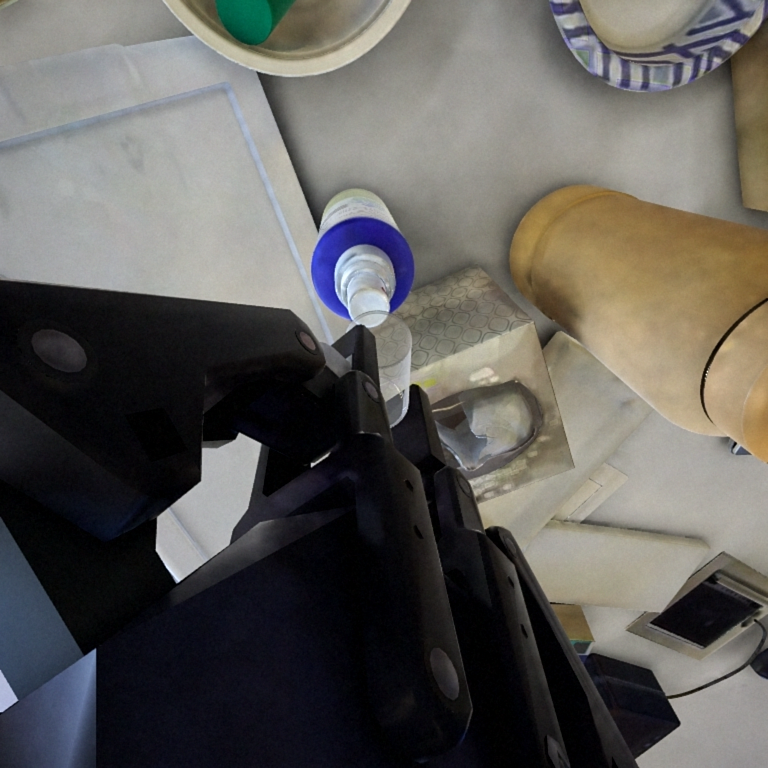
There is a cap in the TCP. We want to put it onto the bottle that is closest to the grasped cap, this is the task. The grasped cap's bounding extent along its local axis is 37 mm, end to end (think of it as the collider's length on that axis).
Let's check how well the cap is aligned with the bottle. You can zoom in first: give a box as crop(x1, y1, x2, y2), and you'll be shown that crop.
crop(260, 240, 420, 400)
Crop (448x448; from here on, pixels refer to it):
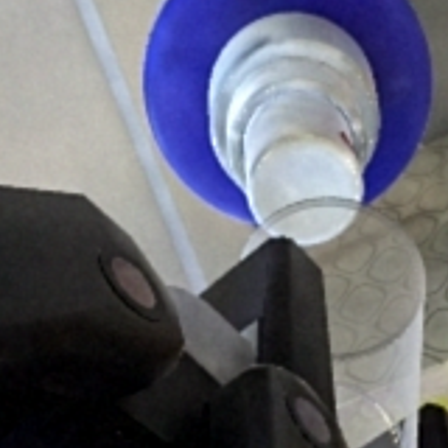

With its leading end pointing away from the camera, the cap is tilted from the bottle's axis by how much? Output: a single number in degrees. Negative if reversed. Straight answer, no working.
-6

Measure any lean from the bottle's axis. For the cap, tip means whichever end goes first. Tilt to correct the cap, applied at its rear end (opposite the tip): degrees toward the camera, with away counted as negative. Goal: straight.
6°

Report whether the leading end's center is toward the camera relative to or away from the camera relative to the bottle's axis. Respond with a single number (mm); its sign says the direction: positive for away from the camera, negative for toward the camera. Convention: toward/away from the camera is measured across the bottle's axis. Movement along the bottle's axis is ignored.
3.9

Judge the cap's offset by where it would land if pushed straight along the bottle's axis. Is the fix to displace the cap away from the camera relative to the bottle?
No

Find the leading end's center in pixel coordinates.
(331, 281)

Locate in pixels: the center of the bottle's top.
(305, 192)

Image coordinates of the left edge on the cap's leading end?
(240, 290)

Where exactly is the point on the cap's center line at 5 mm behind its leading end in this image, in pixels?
(329, 302)

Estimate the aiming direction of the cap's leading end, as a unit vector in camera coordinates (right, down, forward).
[0.05, -0.57, 0.82]

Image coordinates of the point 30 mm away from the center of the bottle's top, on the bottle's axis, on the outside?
(318, 275)

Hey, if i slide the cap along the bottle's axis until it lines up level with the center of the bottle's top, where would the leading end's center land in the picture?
(320, 217)

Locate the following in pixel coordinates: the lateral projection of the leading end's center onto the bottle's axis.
(315, 254)
